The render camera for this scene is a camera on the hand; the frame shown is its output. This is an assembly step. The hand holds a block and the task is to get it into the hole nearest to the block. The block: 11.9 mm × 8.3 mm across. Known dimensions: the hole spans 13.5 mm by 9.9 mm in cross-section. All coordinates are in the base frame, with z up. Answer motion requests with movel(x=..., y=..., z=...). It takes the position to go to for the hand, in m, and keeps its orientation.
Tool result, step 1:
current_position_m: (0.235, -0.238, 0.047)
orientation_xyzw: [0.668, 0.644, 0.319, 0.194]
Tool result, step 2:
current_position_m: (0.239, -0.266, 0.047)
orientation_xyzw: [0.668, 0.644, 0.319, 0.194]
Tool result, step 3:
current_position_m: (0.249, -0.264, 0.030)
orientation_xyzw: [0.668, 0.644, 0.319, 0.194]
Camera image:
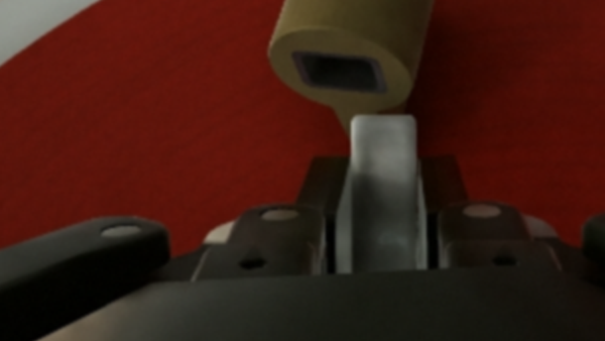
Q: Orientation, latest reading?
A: [0.668, 0.644, 0.319, 0.194]
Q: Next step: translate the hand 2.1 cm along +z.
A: movel(x=0.249, y=-0.264, z=0.051)
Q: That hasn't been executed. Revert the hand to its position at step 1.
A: movel(x=0.235, y=-0.238, z=0.047)
